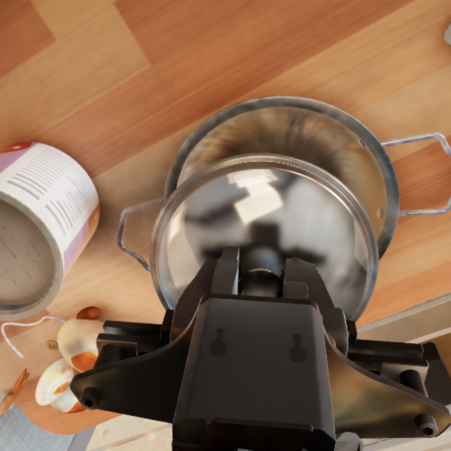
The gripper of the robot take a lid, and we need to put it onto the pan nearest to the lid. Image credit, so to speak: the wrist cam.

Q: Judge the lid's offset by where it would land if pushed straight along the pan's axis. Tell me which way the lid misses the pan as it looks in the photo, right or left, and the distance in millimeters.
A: Left, 6 millimeters
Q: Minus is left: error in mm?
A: -6 mm
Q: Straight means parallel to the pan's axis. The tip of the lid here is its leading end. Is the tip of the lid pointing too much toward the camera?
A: No
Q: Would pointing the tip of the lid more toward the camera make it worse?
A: No
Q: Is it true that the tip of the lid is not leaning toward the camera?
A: Yes
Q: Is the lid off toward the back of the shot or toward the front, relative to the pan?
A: Toward the back
